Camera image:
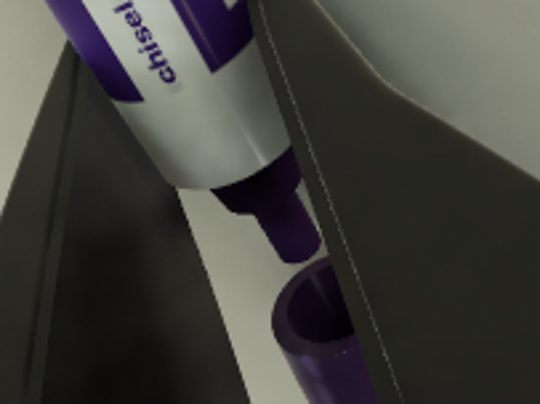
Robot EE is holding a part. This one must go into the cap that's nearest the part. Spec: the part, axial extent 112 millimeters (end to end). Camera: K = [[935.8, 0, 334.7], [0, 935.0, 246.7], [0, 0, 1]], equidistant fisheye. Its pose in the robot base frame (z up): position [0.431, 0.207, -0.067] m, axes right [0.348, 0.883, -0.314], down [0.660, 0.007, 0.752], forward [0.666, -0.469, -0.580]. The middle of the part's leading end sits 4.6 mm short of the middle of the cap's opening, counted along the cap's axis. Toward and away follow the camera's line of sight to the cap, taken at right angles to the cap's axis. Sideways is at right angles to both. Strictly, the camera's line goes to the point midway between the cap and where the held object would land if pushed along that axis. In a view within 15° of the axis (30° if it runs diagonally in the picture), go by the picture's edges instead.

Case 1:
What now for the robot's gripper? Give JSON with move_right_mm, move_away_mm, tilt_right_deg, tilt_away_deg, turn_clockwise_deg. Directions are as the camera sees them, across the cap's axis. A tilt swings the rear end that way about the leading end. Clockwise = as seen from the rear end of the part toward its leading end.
{"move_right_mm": 0.4, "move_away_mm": -3.2, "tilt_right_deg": 1, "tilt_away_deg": 1, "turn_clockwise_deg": 0}

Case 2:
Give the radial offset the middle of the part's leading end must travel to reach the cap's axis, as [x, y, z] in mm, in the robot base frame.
[0.0, 2.4, 2.2]

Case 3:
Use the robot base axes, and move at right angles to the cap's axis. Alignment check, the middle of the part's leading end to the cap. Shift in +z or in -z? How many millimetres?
+z, 2 mm

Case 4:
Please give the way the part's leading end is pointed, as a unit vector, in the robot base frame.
[1.00, 0.00, -0.02]
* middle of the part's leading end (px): (306, 258)
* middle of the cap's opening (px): (334, 301)
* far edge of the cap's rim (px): (317, 270)
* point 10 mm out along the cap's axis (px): (300, 239)
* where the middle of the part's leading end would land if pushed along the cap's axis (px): (321, 285)
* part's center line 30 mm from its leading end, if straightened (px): (184, 36)
